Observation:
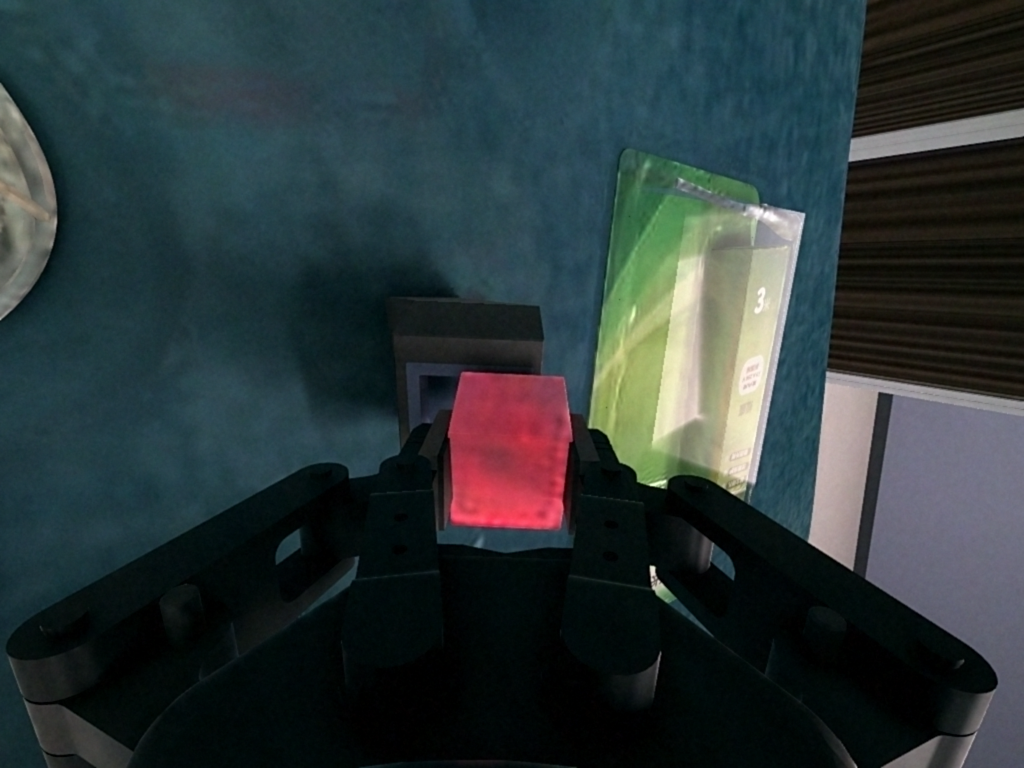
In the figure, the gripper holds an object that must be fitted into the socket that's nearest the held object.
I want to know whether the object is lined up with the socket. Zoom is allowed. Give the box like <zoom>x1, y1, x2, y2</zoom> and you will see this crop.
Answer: <zoom>360, 240, 730, 610</zoom>
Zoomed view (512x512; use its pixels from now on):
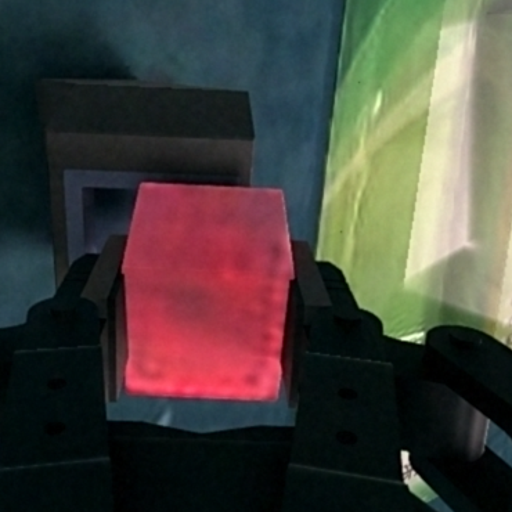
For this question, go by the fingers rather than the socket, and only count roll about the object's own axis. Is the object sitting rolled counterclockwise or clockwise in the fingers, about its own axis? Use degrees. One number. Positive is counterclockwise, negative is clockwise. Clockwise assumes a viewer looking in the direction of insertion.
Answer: -1
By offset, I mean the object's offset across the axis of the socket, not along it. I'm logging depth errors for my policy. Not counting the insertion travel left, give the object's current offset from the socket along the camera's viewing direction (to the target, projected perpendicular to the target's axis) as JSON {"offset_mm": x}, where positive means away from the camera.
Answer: {"offset_mm": -7}
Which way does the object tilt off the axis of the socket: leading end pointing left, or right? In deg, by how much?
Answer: 0°
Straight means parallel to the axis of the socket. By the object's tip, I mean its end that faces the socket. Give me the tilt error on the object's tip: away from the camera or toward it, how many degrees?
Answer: Toward the camera, 6°
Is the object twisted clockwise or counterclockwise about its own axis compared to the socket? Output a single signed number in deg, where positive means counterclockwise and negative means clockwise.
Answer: 0
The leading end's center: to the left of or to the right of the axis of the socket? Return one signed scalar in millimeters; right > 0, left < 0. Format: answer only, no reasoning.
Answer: 15
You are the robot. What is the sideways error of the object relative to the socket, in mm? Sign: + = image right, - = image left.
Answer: +15 mm
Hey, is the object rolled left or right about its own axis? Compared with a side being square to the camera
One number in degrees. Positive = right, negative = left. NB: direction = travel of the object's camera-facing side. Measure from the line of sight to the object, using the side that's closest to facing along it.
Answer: 1
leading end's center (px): (208, 246)
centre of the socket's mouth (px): (151, 253)
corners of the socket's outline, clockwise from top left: (81, 186), (222, 192), (215, 314), (87, 308)
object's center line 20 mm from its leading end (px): (206, 296)
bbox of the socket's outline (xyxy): [81, 186, 222, 314]
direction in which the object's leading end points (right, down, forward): [0.02, -0.52, 0.85]
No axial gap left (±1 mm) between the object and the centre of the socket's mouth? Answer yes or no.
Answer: no
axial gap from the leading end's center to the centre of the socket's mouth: 5 mm
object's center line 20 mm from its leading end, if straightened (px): (207, 289)
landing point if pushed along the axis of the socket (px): (208, 236)
